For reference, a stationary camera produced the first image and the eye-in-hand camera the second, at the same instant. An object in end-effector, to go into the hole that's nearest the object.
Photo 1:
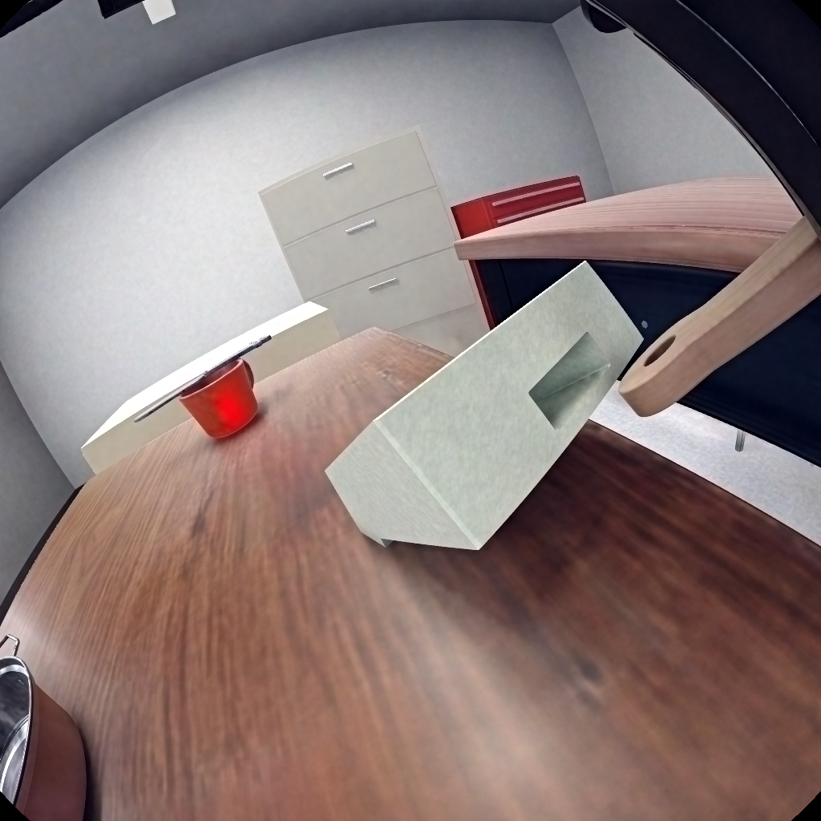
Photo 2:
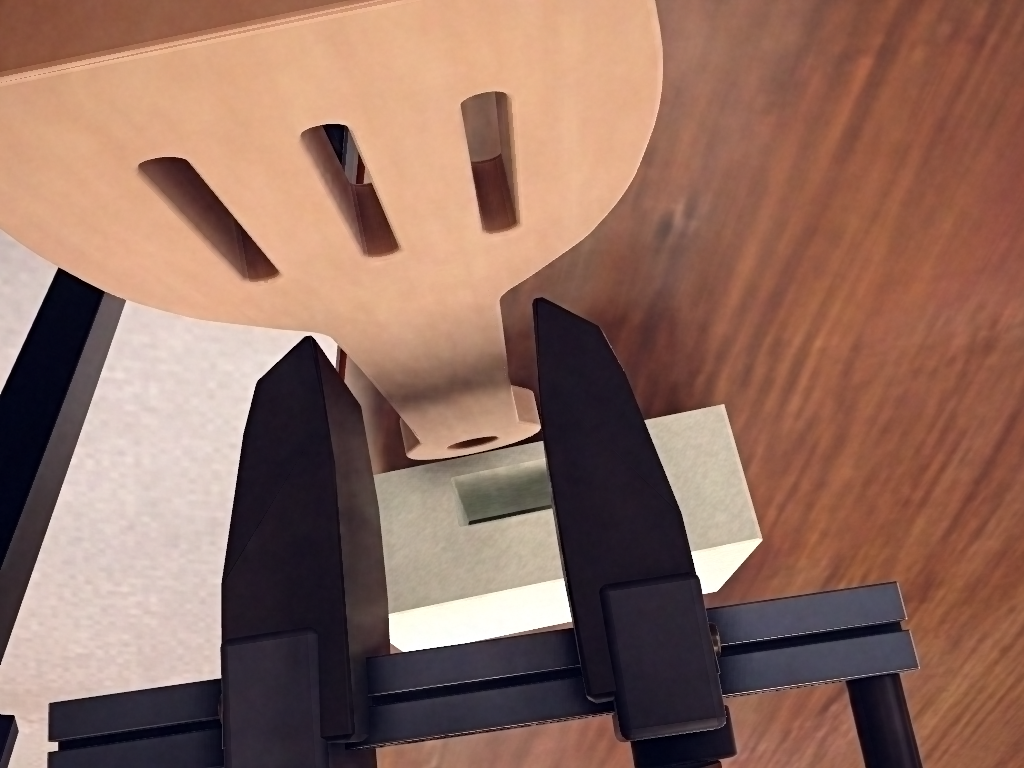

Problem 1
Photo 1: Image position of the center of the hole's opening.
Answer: (574, 376)
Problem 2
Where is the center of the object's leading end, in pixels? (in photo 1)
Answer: (631, 389)
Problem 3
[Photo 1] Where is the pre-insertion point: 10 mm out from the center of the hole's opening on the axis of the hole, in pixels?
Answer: (606, 360)
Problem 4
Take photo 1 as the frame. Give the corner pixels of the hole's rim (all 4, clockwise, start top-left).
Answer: (587, 330), (611, 364), (557, 432), (527, 392)
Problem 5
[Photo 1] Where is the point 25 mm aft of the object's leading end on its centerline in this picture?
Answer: (712, 332)
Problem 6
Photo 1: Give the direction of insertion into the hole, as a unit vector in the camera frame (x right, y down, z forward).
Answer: [-0.33, 0.27, 0.90]
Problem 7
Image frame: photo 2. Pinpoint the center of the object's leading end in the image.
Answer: (475, 435)
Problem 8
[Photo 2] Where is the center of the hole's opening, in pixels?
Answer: (524, 487)
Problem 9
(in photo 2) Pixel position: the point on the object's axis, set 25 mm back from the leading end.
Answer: (465, 412)
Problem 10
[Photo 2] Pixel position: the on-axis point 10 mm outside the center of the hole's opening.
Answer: (522, 474)
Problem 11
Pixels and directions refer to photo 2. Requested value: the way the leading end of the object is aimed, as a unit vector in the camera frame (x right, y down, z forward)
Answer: [0.03, 0.20, 0.98]
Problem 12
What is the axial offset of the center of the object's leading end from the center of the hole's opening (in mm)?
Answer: 5.6 mm
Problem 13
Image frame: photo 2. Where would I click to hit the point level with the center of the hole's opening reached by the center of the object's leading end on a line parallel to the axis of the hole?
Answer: (477, 443)
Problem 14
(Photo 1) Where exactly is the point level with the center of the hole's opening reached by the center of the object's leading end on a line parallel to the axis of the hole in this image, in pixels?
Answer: (614, 397)
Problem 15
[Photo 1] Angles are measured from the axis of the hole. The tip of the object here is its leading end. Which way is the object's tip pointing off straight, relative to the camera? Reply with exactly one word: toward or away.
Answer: away
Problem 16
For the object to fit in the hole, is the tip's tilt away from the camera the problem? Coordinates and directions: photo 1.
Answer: Yes
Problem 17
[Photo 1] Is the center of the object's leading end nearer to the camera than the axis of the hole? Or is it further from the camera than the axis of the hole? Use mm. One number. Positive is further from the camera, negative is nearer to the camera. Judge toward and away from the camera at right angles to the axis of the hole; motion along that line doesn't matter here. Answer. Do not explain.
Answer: 10.5
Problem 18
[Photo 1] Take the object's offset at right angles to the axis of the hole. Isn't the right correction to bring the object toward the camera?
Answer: Yes
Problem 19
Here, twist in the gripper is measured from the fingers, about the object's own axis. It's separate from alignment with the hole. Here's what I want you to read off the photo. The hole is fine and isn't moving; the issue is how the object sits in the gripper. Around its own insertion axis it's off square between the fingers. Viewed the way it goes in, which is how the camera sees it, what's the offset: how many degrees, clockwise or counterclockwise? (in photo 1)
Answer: 4 degrees counterclockwise
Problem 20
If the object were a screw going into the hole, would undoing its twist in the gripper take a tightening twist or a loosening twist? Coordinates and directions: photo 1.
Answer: It would take a tightening twist of 4 degrees.
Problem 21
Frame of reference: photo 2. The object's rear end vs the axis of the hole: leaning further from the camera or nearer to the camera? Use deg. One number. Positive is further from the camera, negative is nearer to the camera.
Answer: -9
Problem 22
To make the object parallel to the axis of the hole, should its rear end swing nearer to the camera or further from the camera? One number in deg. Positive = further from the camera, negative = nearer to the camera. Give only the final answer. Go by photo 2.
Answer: 9
